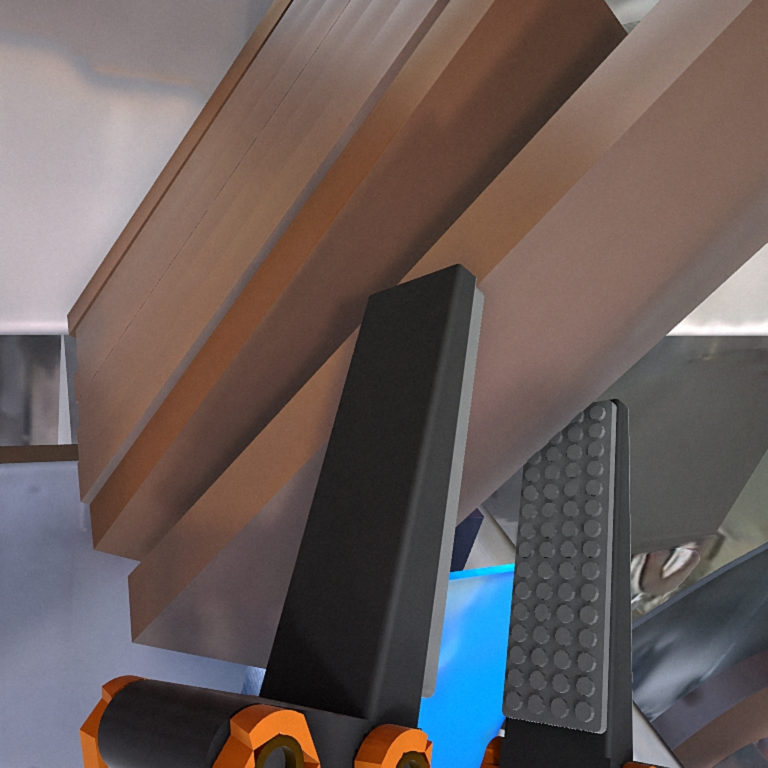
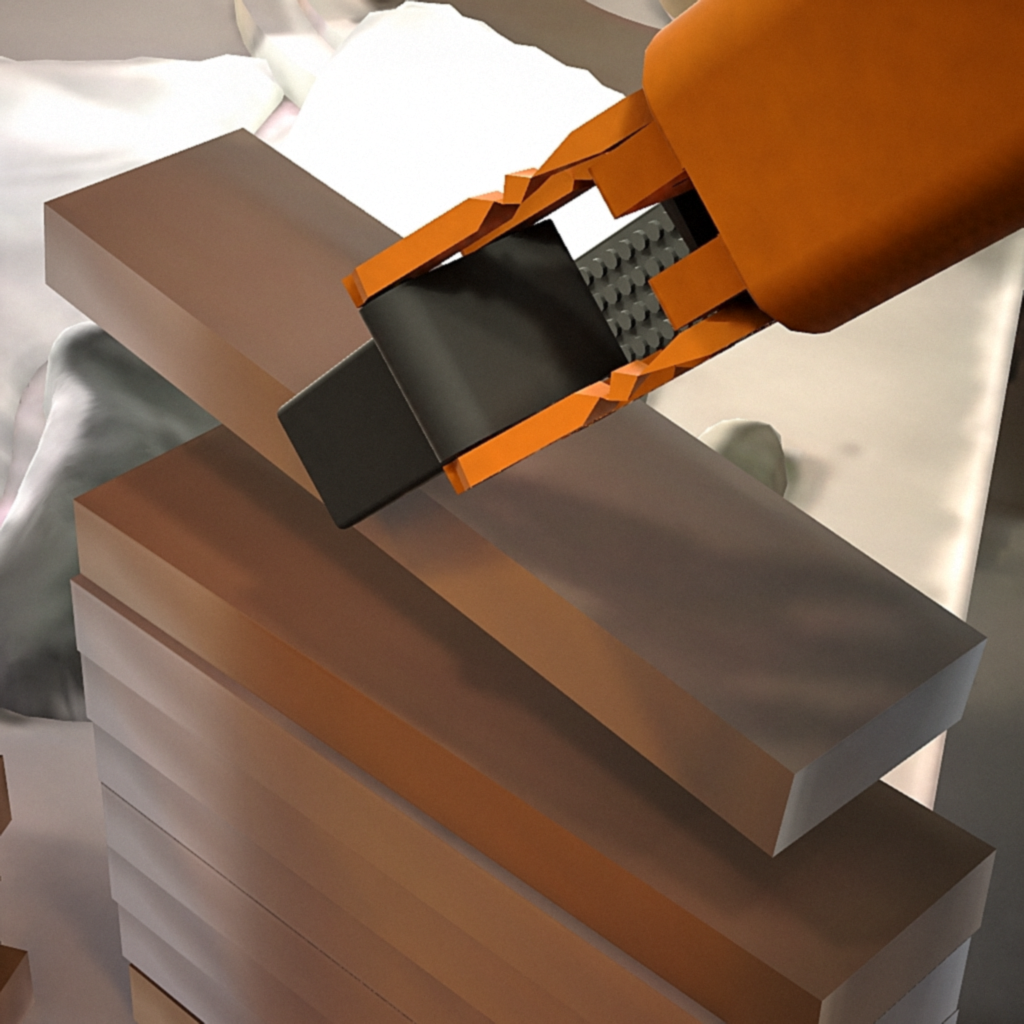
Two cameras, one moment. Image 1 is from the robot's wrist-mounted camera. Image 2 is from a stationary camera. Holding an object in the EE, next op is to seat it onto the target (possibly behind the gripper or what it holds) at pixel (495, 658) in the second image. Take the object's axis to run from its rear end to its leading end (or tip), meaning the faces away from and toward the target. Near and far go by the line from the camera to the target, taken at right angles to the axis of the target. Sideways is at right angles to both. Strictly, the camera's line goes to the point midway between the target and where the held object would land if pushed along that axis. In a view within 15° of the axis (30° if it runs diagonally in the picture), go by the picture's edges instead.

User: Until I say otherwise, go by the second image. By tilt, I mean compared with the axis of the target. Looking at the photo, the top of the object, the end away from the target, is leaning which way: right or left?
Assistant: right
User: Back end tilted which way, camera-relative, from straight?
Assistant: Toward the camera.
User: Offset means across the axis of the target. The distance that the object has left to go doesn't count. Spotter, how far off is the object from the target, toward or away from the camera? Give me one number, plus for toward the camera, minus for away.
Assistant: -9 mm
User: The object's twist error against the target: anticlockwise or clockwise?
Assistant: The twist error is clockwise.
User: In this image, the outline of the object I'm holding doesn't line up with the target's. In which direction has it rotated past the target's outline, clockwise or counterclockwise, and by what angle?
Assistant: Clockwise, 2°.
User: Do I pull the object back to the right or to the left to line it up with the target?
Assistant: right
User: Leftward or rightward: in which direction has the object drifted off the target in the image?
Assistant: Leftward
